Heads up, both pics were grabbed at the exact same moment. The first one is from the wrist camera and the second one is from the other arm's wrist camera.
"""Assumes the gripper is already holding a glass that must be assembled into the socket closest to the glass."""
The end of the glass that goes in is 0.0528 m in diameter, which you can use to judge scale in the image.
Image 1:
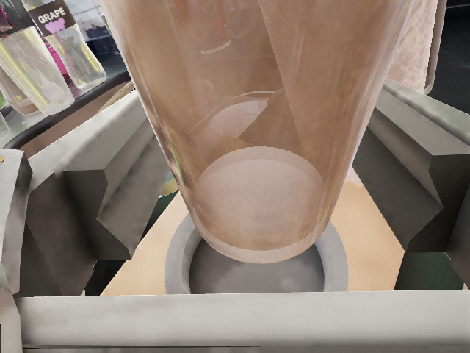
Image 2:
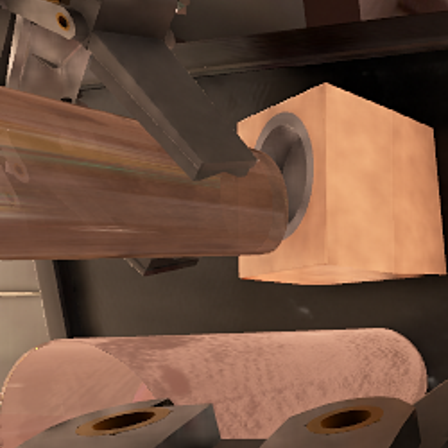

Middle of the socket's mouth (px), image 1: (253,259)
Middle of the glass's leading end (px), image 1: (259,203)
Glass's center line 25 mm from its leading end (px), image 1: (258,155)
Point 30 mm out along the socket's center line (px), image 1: (248,223)
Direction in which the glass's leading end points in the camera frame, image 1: [0.07, 0.67, 0.74]
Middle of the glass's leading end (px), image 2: (261,203)
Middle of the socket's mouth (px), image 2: (279,177)
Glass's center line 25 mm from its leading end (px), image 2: (199,196)
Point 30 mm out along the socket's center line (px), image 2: (206,158)
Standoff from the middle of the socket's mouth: 10.4 mm
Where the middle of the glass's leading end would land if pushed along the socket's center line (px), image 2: (285,208)
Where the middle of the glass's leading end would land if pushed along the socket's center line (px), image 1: (260,215)
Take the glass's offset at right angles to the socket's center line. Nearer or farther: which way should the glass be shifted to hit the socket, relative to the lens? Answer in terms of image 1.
Nearer
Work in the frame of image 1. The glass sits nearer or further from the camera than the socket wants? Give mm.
Further, 17.9 mm.
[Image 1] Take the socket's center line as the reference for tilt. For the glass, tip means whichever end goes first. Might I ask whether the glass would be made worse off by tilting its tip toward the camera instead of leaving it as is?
Yes
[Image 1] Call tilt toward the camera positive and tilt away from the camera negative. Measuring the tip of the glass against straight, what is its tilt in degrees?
+7.1°
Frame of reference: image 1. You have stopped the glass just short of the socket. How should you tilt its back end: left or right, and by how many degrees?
Left, 1.8°
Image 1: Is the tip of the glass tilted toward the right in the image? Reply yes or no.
no
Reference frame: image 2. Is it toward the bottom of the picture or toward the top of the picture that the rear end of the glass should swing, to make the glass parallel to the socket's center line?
Up
